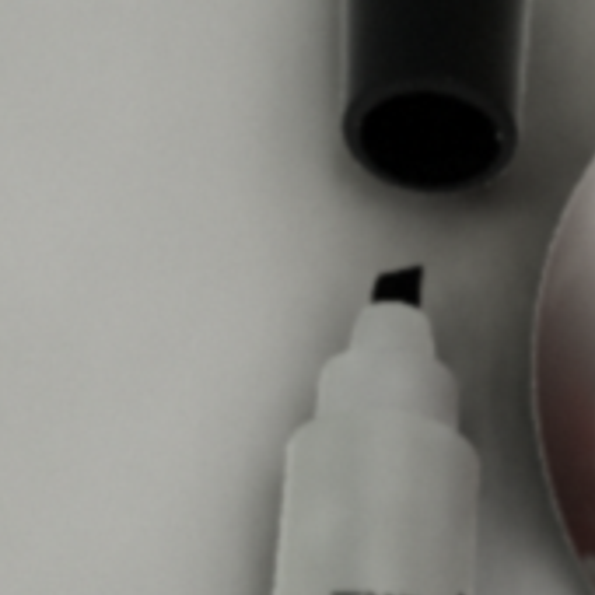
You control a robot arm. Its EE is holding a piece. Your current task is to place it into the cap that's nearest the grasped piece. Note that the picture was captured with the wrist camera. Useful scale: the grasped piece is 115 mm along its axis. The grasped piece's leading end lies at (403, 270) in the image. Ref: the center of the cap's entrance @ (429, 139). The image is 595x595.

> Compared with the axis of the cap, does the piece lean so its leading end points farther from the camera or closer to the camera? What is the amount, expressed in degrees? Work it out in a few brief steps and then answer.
If it were straight, the piece would be seen about 57° from end-on
It's seen about 54° from end-on
Its back end leans 57 - 54 = 3° closer to the camera, so its leading end points farther from the camera
Answer: 3° farther
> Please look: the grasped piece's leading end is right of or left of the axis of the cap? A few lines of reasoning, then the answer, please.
Leading end at (403, 270), cap at (429, 139)
Gap along the axis ≈ 13.9 mm
Pushed straight in, it lands at (411, 139)
Its miss has a component of 18.5 px left
Scale that way ≈ 10.73 px/mm
Offset = 18.5 / 10.73 = 1.7 mm
Answer: Left
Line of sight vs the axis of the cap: 52°
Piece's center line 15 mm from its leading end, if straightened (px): (394, 419)
